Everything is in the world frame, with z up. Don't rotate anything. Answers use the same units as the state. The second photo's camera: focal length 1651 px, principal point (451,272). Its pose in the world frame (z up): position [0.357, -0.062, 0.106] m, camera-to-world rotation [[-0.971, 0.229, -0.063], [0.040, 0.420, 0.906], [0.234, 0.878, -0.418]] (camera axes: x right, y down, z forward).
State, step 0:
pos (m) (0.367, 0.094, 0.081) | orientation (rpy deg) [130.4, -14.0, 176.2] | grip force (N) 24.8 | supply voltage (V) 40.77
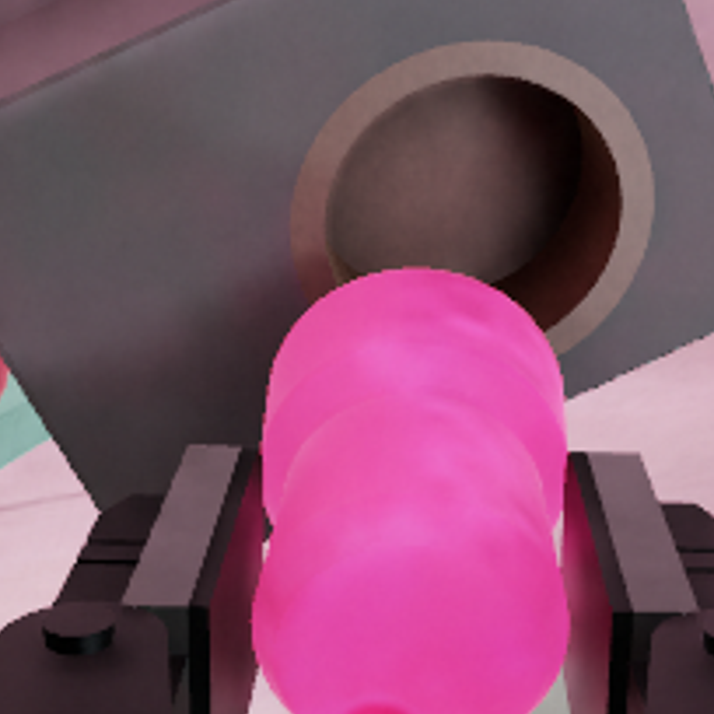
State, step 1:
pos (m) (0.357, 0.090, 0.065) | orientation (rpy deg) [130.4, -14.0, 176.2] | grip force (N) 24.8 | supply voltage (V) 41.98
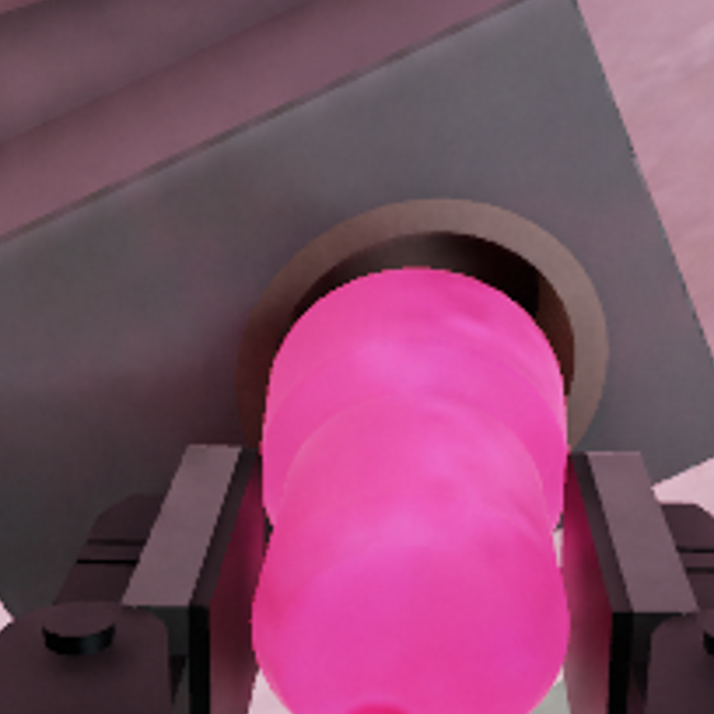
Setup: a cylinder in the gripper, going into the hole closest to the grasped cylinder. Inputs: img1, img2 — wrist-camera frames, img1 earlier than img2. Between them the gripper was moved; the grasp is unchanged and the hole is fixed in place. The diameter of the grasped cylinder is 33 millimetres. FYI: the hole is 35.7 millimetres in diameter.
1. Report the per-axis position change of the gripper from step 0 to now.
(-0.010, -0.004, -0.016)

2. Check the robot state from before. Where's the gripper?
(0.357, 0.090, 0.065)

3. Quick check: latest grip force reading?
24.8 N
